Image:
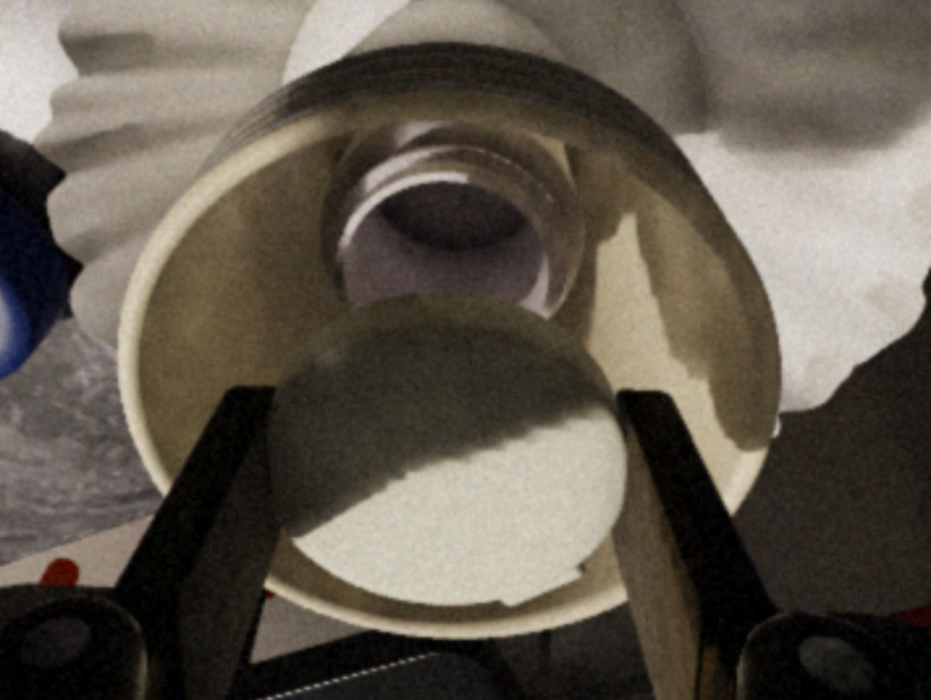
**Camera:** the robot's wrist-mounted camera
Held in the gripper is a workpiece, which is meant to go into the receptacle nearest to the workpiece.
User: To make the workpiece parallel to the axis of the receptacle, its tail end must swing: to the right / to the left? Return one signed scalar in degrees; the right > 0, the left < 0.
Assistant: 0

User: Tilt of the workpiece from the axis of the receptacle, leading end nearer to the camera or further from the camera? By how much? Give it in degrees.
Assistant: 2 degrees nearer

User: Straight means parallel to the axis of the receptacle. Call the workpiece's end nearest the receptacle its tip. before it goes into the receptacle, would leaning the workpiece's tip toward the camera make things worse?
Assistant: yes
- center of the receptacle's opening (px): (438, 412)
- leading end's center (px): (442, 438)
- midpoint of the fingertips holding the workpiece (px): (443, 448)
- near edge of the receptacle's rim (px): (446, 118)
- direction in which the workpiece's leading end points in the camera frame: [0.06, -0.48, 0.88]
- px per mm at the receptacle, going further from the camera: 6.2
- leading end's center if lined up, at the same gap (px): (438, 439)
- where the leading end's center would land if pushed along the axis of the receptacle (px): (443, 410)
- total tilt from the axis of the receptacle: 2 degrees
